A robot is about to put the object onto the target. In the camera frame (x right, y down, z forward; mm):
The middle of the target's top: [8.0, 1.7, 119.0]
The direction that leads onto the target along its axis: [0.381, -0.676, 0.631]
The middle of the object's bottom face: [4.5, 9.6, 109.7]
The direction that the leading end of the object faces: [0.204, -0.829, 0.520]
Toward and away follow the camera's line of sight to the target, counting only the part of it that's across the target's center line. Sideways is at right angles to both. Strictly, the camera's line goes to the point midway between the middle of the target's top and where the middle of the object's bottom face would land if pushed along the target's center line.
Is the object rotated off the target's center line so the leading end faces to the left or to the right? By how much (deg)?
13 degrees left
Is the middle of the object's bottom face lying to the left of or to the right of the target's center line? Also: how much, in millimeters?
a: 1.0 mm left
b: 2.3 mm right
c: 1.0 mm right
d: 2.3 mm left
c
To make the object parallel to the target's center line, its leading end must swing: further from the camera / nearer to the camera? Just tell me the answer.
Further
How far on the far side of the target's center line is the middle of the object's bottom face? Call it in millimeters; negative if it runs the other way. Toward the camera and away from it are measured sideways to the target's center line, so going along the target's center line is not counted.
-1.7
